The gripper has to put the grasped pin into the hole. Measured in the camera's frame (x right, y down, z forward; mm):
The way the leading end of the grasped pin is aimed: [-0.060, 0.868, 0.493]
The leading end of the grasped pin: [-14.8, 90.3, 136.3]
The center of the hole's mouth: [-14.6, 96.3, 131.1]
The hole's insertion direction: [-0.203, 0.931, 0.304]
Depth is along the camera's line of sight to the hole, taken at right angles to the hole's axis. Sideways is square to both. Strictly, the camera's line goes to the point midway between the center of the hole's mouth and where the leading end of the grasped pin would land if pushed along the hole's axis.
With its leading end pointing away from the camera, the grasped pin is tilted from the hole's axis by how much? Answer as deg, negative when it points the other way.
12
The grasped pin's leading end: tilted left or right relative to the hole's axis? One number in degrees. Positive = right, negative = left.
7
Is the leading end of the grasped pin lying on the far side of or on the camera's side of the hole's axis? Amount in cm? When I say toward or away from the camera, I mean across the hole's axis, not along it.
0.7 cm to the far side
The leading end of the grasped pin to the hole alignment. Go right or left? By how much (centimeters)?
0.2 cm right
